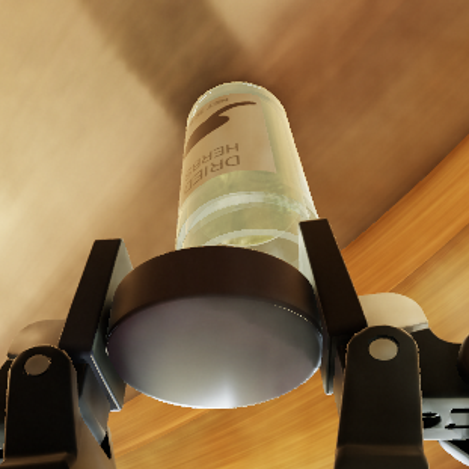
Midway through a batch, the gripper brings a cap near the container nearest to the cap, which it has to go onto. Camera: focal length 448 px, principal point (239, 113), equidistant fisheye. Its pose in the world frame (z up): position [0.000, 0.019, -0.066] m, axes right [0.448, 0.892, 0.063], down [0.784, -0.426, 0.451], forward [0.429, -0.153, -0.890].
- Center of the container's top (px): (254, 283)
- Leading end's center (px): (215, 317)
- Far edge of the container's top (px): (255, 325)
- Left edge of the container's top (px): (179, 287)
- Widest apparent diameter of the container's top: 148 px
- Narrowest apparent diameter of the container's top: 96 px
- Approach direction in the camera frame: [-0.06, -0.45, 0.89]
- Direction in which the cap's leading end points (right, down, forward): [-0.06, -0.45, 0.89]
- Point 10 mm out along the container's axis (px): (257, 312)
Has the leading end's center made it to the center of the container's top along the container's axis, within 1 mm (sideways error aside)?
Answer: No
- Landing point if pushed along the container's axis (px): (213, 257)
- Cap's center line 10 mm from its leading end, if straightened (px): (216, 355)
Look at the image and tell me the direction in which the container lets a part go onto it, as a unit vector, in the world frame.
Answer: [0.00, 0.00, -1.00]
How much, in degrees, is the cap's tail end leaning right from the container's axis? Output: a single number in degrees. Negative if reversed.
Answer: 0
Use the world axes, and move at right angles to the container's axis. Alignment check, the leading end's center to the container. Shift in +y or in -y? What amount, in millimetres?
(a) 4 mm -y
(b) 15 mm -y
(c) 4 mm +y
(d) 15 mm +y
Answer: c
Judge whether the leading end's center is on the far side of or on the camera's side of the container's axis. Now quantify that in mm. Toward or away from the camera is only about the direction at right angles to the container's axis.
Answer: Camera's side, 11 mm
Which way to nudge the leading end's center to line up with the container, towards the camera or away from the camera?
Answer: Away
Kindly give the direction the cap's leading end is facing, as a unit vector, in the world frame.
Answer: [0.01, 0.00, -1.00]
